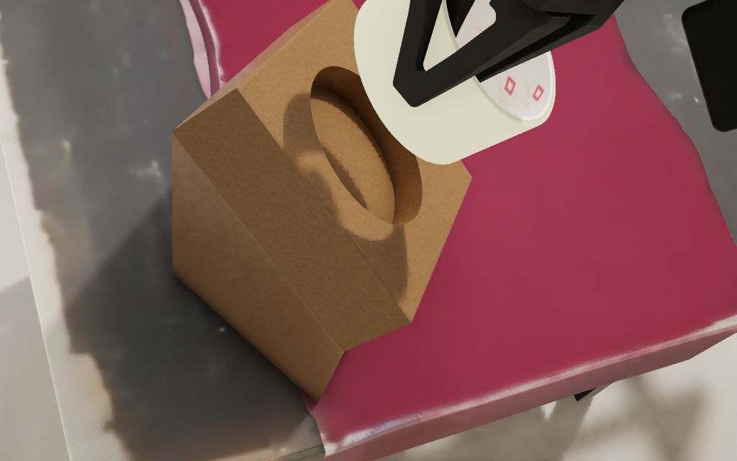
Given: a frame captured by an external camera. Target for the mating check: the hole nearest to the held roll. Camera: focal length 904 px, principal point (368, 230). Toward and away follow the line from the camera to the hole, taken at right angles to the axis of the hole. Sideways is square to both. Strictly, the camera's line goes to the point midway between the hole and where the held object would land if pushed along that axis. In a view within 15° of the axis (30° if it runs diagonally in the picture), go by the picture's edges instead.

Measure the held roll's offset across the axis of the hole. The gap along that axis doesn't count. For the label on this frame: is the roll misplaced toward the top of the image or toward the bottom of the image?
Top
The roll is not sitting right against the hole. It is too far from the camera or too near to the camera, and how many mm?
Too near to the camera, by 18.4 mm.
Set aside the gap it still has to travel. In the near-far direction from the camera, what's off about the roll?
It's too near the camera.
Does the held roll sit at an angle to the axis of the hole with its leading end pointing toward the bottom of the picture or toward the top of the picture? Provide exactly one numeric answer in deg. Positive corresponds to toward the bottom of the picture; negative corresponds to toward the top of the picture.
-3
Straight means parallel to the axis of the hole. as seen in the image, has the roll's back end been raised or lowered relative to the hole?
it's been lowered.
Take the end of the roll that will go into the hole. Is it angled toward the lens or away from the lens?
Away from the lens
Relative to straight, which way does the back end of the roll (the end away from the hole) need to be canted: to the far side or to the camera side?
Far side
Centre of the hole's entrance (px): (369, 144)
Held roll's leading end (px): (417, 78)
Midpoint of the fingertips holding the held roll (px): (412, 95)
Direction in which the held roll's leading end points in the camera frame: [-0.72, 0.29, 0.62]
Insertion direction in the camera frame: [-0.77, 0.39, 0.50]
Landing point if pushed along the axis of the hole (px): (338, 125)
